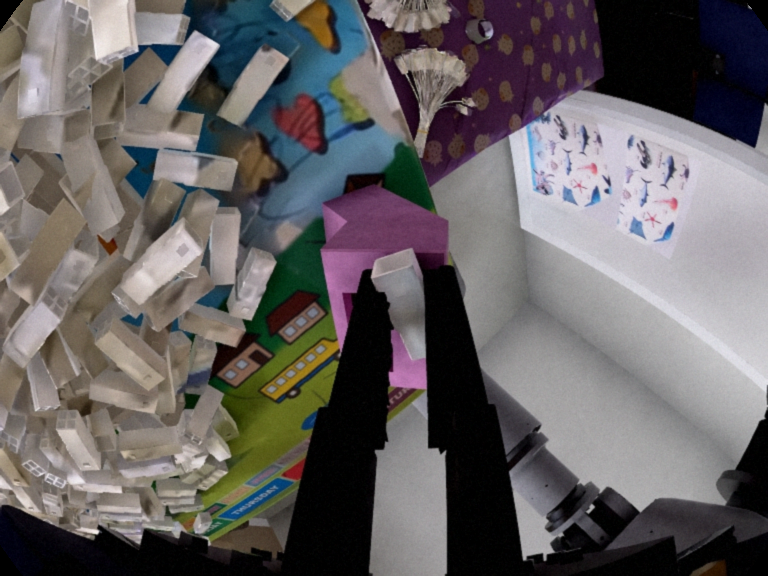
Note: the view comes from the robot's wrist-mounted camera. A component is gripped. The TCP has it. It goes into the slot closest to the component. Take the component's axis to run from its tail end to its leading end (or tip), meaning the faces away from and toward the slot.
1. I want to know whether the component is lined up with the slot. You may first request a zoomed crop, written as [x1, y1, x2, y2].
[250, 70, 560, 380]
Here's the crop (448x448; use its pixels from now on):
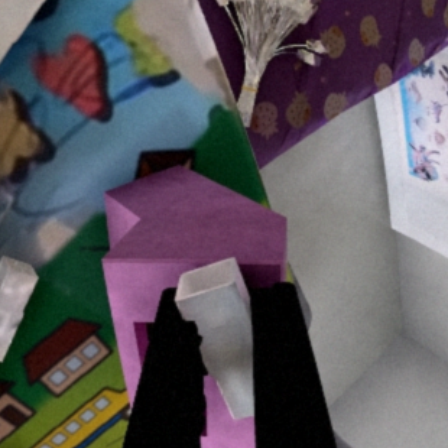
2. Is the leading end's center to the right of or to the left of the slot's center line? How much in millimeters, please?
Right, 7.3 mm
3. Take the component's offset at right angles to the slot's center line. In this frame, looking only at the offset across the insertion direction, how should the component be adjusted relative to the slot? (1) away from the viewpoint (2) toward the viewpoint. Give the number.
1
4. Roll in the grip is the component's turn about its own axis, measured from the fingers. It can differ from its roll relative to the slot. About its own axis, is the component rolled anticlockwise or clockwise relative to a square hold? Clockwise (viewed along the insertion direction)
Anticlockwise
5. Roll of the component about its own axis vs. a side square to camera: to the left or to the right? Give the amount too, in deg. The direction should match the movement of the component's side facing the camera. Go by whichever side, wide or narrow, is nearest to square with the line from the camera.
Left, 19°
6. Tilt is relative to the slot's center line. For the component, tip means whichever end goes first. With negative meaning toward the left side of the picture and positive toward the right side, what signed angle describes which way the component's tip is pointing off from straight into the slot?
-8°
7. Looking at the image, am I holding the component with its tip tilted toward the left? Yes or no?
Yes
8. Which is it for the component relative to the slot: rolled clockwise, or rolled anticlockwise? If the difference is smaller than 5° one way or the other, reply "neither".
Anticlockwise
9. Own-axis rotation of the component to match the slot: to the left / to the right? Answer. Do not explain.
Right
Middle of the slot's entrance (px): [173, 383]
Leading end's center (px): [233, 328]
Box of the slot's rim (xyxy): [133, 321, 209, 436]
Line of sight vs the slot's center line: 42°
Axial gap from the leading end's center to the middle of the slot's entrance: 4.0 mm
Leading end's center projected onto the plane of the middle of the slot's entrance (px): [236, 317]
